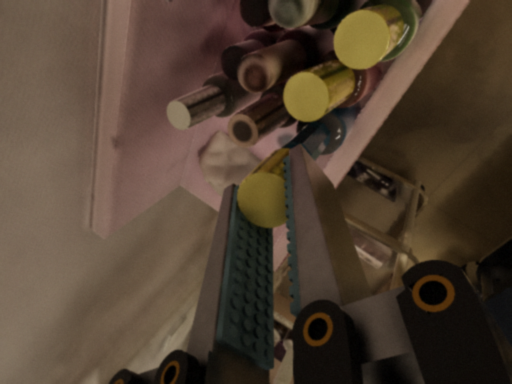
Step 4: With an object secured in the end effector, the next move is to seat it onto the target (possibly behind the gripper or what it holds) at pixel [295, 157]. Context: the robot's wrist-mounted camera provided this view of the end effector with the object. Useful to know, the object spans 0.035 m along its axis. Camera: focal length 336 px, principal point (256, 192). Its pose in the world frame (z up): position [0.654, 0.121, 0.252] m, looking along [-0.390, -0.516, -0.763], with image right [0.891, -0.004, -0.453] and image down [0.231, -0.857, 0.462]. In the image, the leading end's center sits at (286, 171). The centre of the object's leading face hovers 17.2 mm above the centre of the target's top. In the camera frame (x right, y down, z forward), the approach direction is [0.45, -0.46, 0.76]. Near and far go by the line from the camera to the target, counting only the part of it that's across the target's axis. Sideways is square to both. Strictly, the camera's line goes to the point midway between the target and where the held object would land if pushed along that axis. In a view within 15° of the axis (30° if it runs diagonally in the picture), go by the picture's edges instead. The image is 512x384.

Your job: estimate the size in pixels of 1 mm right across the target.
2.1

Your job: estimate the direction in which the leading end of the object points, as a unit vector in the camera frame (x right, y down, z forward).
[0.28, -0.33, 0.90]

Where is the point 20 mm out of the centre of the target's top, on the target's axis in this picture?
(278, 175)

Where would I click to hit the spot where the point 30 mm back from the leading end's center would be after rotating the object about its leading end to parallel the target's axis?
(254, 206)

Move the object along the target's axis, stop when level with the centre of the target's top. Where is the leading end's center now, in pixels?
(300, 156)

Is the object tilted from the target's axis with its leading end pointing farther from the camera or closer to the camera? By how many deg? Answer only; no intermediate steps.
Farther, 14.5°

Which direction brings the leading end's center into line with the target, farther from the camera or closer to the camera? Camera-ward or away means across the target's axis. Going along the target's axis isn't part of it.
Farther

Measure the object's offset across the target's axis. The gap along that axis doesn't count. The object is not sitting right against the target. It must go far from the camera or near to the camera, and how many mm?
Far from the camera, by 2.1 mm.

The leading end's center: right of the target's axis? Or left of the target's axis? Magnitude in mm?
Right, 1.4 mm

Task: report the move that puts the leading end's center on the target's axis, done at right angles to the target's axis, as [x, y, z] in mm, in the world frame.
[-2.3, -0.9, 0.0]

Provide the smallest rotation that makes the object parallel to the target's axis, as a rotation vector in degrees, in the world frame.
[10, -10, 0]

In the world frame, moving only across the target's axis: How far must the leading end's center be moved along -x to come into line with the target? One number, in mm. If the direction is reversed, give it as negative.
2.3
